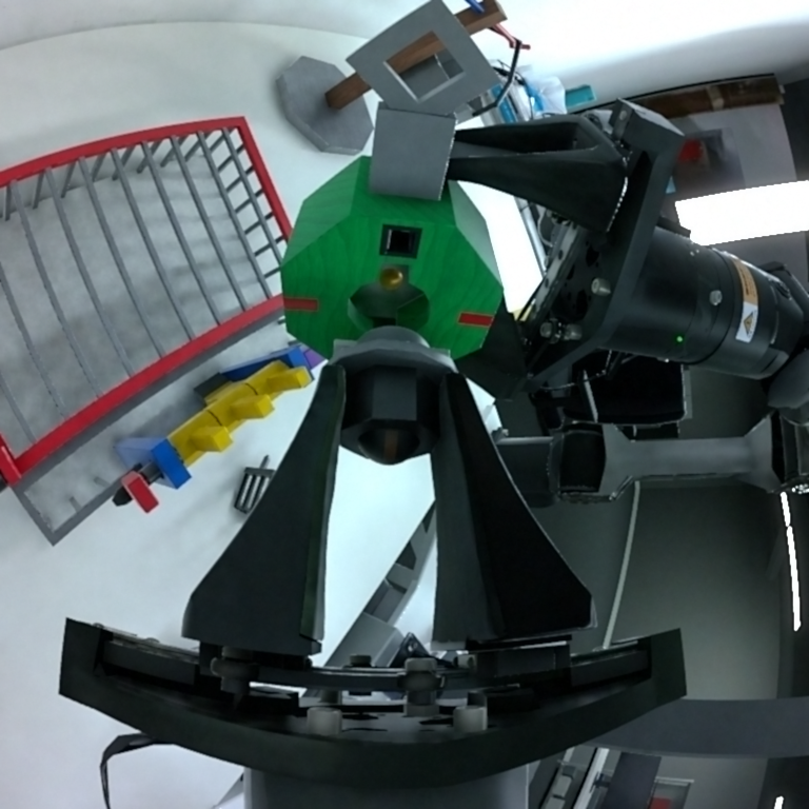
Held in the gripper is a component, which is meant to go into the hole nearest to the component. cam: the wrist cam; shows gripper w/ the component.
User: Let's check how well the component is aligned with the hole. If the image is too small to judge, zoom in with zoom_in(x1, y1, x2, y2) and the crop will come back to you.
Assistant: zoom_in(220, 180, 510, 470)
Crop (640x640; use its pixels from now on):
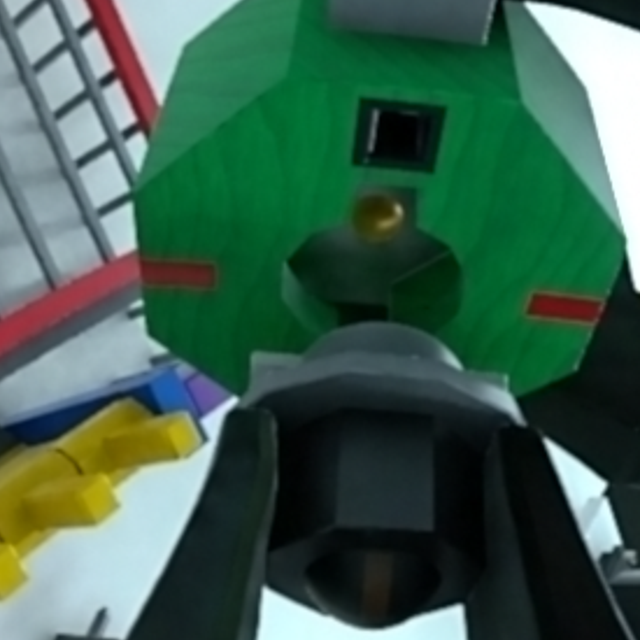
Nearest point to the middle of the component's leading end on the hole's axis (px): (373, 332)

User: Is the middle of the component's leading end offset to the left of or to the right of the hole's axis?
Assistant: Right
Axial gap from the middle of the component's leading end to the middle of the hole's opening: 8.6 mm

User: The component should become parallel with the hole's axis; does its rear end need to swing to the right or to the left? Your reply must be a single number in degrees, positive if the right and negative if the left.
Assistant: 1
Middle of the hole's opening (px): (374, 287)
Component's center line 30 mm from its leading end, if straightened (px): (375, 561)

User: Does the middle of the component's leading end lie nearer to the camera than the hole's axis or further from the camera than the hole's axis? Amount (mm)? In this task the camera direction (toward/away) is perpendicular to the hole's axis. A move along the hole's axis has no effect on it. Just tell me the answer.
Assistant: Further, 8.0 mm

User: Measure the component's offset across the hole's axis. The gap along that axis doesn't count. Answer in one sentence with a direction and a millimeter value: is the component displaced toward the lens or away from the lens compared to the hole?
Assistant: It is displaced 8.0 mm away from the lens.

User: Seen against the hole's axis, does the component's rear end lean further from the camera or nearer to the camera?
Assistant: Further
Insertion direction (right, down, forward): [0.00, -0.84, 0.54]
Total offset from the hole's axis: 8.0 mm
